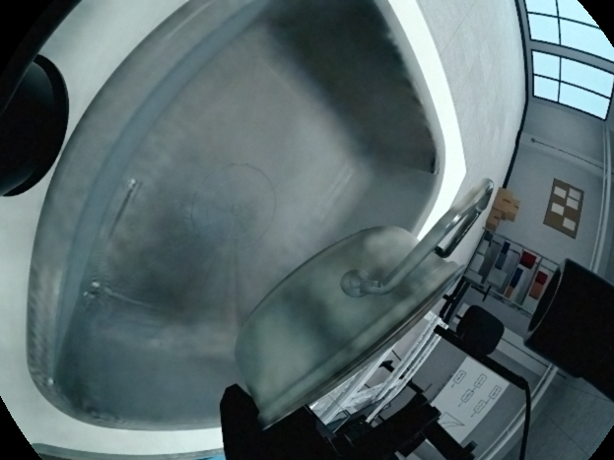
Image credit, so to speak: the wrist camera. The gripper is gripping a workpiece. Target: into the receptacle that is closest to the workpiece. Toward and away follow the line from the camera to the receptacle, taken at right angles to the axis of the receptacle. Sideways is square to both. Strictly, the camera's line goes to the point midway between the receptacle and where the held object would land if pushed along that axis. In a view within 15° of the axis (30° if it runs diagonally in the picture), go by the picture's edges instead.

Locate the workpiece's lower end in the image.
[325, 302]

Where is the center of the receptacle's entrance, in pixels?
[296, 269]

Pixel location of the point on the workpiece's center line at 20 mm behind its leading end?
[354, 338]

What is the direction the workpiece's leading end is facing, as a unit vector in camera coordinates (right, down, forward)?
[-0.57, -0.63, 0.53]

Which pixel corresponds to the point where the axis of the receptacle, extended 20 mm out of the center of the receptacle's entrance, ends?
[328, 296]

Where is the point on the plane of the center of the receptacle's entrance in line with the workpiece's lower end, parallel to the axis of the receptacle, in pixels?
[309, 288]

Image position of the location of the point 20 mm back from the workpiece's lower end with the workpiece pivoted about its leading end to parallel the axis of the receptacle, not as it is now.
[358, 330]

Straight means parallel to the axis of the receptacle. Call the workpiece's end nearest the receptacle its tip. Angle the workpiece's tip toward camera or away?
away

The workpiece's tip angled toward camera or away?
toward

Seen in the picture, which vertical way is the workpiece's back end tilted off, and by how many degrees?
Down, 10°

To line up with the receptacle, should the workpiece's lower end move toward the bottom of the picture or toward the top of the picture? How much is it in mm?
up, 2.6 mm

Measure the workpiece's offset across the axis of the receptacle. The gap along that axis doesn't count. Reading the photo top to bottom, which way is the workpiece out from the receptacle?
Toward the bottom

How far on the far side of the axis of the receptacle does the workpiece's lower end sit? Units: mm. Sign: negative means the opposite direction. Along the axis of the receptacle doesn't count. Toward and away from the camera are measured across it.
14.7

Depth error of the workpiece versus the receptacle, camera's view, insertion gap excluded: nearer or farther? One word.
farther
